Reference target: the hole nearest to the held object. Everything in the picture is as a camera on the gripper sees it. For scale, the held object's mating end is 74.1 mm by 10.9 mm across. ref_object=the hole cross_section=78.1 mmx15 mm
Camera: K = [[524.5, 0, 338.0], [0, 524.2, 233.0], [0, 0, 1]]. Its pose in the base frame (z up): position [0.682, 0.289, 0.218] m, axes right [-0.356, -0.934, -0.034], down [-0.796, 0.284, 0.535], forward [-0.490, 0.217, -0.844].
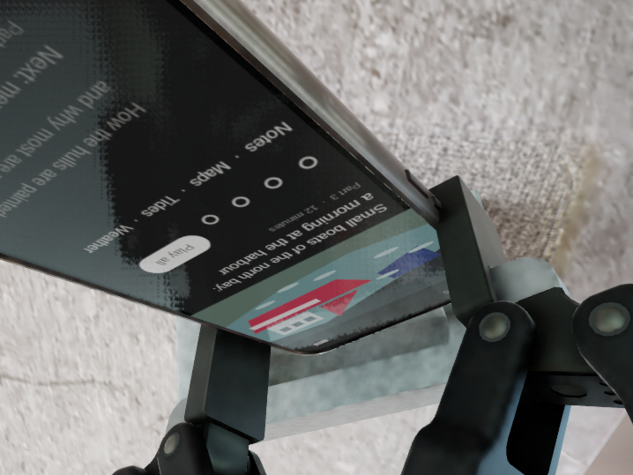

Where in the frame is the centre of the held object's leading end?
(396, 312)

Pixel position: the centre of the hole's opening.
(336, 347)

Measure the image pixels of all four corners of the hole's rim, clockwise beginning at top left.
(233, 353), (441, 298), (453, 341), (236, 394)

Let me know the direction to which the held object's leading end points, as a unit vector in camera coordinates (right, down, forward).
[0.56, 0.37, 0.74]

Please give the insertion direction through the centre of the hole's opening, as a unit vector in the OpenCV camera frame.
[0.32, 0.40, 0.86]

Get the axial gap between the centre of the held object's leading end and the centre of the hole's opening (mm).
7.8 mm

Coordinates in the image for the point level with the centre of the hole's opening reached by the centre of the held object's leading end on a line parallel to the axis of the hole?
(402, 318)

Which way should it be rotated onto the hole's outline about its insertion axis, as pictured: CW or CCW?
CW

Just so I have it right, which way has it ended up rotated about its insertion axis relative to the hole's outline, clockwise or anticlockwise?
Anticlockwise

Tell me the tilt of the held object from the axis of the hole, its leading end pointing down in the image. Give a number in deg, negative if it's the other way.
1

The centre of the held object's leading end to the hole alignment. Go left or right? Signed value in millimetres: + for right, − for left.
-23.5

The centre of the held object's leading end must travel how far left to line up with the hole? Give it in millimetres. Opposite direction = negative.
23.5

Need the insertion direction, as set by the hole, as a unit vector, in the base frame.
[-0.85, 0.00, -0.52]

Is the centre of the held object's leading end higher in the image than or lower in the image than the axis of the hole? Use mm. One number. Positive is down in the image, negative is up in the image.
-8.2

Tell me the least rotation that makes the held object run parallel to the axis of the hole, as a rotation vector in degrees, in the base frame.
[8, -4, -12]
